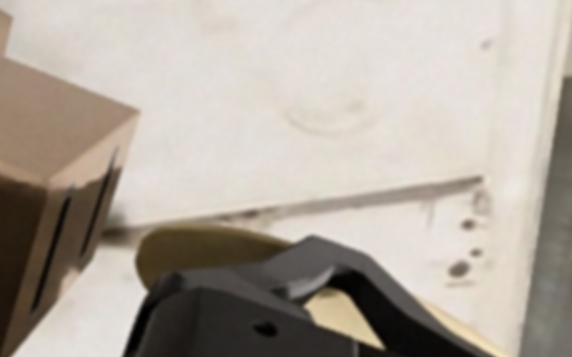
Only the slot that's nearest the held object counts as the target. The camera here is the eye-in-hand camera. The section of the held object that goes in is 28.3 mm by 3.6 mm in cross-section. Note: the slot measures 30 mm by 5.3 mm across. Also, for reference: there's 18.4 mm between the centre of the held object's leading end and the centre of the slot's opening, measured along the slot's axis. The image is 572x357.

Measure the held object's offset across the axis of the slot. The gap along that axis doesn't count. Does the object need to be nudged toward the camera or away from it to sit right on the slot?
Away from it
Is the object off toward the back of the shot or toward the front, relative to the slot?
Toward the front
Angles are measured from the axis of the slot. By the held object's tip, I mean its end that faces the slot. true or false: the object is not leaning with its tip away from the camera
false
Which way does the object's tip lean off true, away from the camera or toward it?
Away
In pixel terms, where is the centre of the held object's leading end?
(139, 248)
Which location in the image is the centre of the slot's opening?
(50, 256)
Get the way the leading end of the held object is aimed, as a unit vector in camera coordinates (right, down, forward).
[-0.91, -0.41, 0.05]
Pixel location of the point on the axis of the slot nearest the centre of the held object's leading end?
(126, 286)
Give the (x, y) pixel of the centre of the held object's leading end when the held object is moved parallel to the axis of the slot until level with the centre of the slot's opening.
(60, 217)
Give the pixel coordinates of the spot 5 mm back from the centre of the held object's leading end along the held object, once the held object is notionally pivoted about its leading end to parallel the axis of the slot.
(160, 256)
